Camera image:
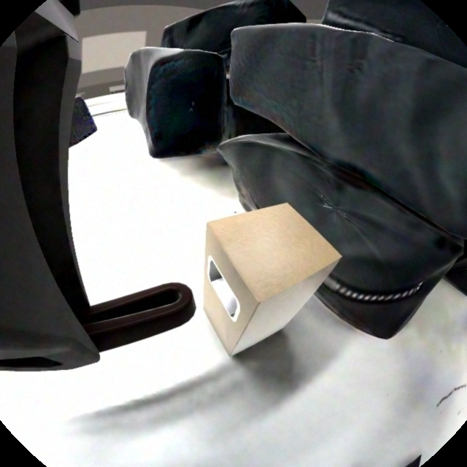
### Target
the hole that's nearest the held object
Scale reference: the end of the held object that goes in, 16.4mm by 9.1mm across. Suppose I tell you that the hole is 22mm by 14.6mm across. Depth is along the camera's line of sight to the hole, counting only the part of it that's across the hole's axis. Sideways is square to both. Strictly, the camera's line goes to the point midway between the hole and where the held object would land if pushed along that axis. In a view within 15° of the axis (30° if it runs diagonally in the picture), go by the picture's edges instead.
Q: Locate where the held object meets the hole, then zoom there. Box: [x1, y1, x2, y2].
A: [40, 150, 320, 430]
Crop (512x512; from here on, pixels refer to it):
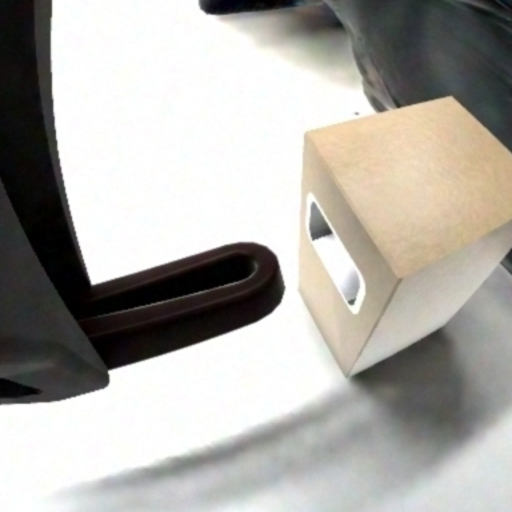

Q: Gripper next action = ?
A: Roll the held object 23° clockwise, as seen from its back end. Move the held object 6 mm to the far side. Then guide it straight in.

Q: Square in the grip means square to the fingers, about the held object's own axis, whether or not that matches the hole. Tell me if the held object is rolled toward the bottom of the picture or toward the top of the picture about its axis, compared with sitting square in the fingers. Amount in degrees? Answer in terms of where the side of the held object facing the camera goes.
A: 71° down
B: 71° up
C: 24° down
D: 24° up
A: D

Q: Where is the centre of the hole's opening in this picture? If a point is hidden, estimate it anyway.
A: (331, 254)

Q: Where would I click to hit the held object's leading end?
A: (280, 267)

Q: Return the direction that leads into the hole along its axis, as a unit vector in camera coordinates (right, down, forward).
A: [0.87, -0.25, 0.43]

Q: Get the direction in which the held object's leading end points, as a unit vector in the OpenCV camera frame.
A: [0.87, -0.27, 0.42]

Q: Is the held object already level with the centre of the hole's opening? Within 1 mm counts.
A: no

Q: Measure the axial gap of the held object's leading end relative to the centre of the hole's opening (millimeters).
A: 12

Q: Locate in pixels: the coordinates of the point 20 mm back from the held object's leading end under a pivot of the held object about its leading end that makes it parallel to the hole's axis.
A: (180, 300)

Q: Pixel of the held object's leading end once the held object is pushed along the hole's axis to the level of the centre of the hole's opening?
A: (337, 245)

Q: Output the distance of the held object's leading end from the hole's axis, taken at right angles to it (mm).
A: 6
